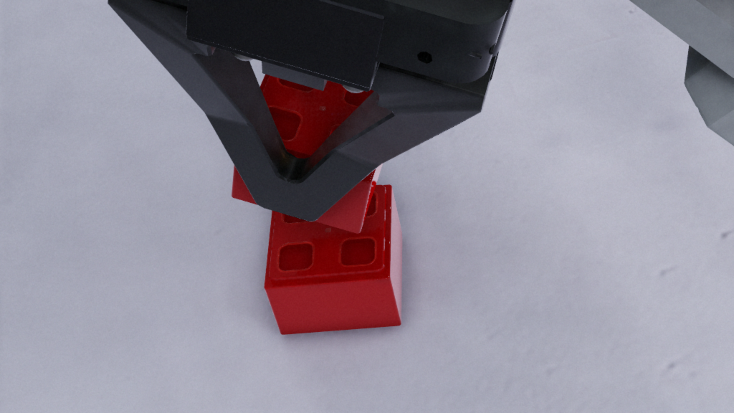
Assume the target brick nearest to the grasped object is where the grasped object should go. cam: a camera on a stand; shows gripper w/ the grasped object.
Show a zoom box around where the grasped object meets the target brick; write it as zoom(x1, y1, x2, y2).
zoom(170, 30, 450, 310)
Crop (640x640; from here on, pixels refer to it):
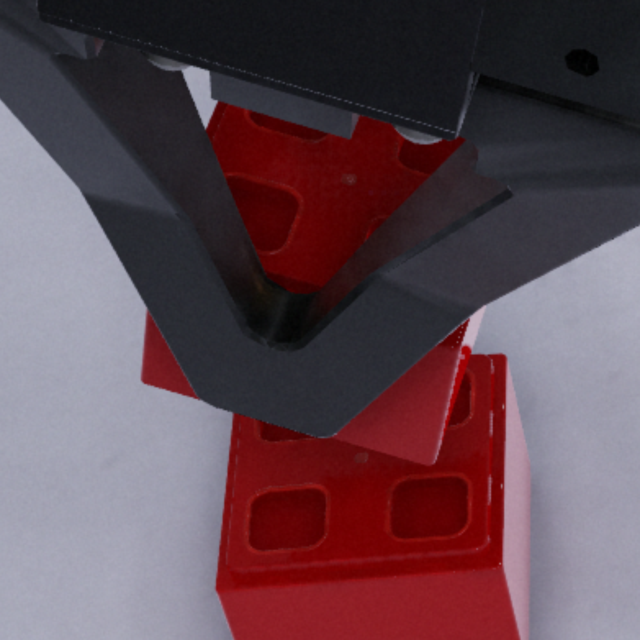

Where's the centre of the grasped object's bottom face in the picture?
[327, 313]

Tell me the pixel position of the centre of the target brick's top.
[360, 457]

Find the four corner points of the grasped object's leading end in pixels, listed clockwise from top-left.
[227, 168], [505, 247], [433, 468], [138, 383]

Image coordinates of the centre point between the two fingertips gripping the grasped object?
[322, 277]

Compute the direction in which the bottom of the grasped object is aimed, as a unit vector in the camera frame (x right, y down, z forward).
[-0.13, 0.61, 0.78]

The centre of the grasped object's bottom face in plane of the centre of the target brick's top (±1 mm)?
No

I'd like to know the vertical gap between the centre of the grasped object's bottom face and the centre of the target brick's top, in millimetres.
21

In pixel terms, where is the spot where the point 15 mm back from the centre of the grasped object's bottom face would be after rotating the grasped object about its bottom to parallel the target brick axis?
[298, 210]

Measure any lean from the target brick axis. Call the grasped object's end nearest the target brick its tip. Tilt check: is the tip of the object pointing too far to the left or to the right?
left

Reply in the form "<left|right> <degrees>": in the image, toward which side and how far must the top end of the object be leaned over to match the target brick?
left 16

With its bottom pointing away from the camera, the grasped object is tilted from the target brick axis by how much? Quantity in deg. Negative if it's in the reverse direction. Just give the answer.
9

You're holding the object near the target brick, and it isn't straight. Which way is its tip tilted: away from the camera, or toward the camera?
away

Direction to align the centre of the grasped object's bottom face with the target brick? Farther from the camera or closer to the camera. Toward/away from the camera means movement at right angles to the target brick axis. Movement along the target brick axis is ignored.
Closer

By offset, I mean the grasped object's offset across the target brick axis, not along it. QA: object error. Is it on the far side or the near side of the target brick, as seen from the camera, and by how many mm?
Far side, 2 mm

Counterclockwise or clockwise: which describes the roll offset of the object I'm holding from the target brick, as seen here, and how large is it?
Clockwise, 13°.

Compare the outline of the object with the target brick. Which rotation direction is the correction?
Counterclockwise

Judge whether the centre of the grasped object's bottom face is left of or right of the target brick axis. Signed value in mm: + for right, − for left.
1

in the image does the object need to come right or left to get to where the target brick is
left
